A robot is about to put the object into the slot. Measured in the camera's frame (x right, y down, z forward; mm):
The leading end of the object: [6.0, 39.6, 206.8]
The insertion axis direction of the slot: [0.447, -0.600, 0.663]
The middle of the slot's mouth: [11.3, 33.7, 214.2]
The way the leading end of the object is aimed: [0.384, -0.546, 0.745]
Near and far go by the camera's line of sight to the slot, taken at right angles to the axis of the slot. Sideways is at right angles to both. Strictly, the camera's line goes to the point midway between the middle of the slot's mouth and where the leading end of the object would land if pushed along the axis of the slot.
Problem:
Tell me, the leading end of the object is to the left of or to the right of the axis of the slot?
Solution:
left
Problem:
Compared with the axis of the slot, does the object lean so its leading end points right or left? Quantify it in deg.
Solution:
left, 2.1°
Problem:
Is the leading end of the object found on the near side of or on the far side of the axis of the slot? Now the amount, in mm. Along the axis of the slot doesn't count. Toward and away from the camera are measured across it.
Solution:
near side, 0.5 mm
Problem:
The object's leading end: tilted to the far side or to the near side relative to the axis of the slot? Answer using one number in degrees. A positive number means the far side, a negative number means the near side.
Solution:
6.3
